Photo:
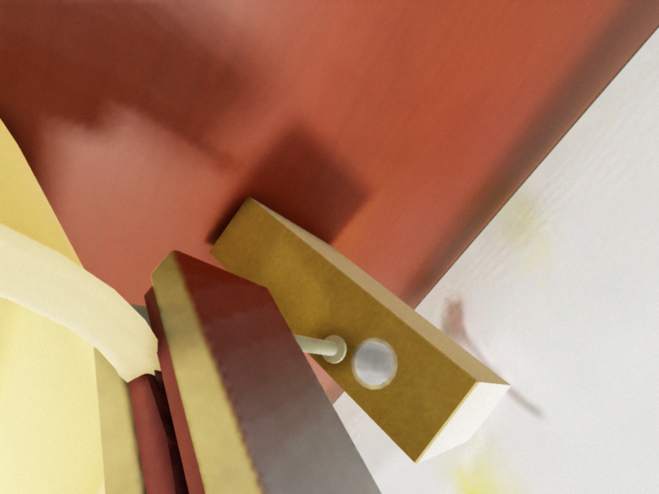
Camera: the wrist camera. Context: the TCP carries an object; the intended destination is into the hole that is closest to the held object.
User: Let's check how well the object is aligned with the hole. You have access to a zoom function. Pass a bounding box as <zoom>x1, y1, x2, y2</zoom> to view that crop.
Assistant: <zoom>290, 270, 430, 410</zoom>
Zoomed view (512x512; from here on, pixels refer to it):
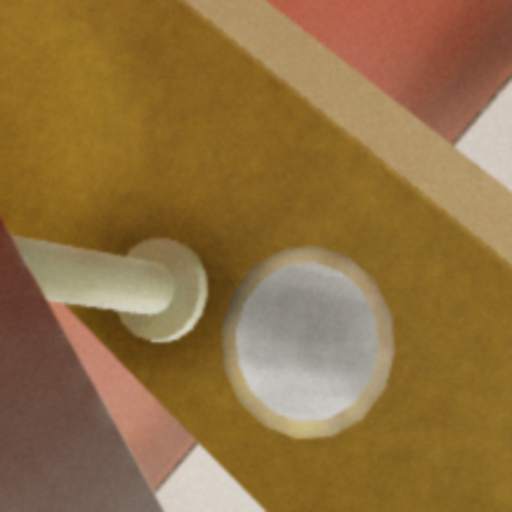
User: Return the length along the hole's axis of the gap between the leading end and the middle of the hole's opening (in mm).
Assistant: 6
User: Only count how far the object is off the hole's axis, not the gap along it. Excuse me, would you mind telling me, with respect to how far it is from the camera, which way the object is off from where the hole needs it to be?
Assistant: Too far from the camera
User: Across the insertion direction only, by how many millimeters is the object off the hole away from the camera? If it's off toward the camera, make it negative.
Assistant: +7 mm
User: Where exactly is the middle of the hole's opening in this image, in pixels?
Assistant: (305, 340)
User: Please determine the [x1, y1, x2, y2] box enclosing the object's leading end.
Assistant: [121, 239, 207, 341]
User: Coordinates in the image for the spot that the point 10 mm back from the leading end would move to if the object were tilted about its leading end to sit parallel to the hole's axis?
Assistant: (78, 274)
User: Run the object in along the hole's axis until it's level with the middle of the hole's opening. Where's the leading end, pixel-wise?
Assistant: (209, 298)
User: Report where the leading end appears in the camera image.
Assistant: (163, 290)
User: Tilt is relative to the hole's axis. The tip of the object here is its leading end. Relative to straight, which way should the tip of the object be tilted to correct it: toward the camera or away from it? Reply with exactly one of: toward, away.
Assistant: away
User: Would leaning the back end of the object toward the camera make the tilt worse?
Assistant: No
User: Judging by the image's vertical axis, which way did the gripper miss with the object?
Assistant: Up
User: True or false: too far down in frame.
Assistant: False
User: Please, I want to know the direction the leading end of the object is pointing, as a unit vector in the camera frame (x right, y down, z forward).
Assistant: [0.52, 0.28, 0.81]
